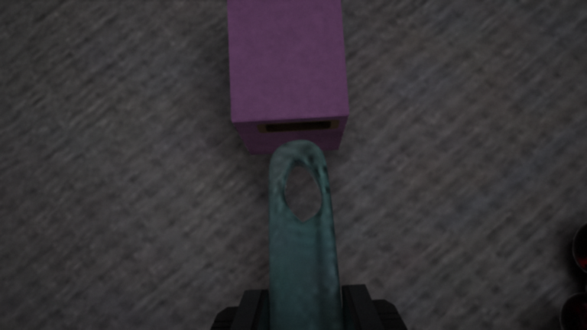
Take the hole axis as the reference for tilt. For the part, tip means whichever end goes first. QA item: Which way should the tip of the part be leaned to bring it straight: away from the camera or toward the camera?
The tip should be leaned 5° toward the camera.
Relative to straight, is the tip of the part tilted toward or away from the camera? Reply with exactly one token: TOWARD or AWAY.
AWAY
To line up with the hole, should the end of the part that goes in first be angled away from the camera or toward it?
toward
